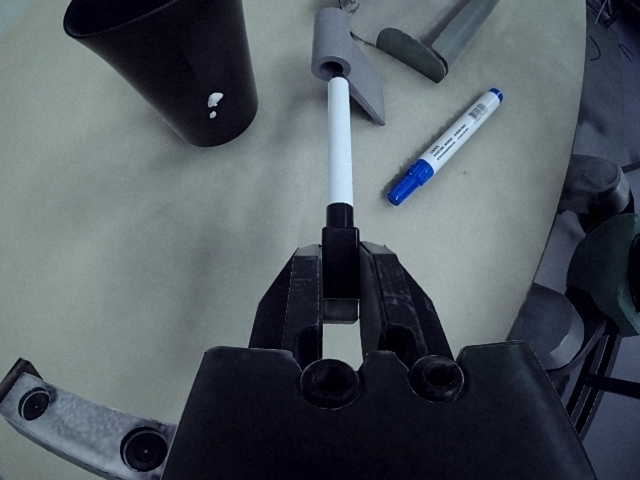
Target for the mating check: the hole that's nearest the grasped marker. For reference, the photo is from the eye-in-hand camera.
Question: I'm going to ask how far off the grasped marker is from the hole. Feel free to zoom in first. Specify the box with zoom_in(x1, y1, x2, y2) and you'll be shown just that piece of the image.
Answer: zoom_in(270, 40, 390, 160)
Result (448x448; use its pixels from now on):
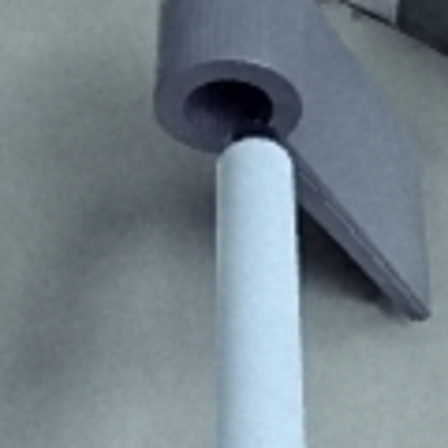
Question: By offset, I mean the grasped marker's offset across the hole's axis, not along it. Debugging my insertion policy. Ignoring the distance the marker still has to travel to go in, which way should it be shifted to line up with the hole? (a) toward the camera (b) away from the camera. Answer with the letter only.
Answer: b
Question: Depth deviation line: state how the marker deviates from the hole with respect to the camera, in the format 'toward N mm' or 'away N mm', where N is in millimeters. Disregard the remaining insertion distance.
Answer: toward 2.1 mm
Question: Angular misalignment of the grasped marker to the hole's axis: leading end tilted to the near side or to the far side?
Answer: far side
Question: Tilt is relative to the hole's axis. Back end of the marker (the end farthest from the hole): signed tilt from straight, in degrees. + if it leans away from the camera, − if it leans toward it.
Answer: -11°
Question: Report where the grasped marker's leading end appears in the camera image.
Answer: (254, 140)
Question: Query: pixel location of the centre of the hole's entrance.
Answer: (228, 109)
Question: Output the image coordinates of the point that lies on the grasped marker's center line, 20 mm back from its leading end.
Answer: (256, 243)
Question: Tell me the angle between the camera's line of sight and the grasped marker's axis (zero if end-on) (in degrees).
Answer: 38
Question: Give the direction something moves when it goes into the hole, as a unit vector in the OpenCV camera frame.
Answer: [0.03, -0.98, 0.18]
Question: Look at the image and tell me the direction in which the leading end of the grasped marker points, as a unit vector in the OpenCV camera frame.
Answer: [0.02, -0.93, 0.37]
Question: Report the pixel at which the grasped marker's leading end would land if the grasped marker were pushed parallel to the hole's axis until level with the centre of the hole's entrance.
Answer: (254, 99)
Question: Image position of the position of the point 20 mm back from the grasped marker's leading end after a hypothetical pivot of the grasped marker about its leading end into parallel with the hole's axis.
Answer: (254, 264)
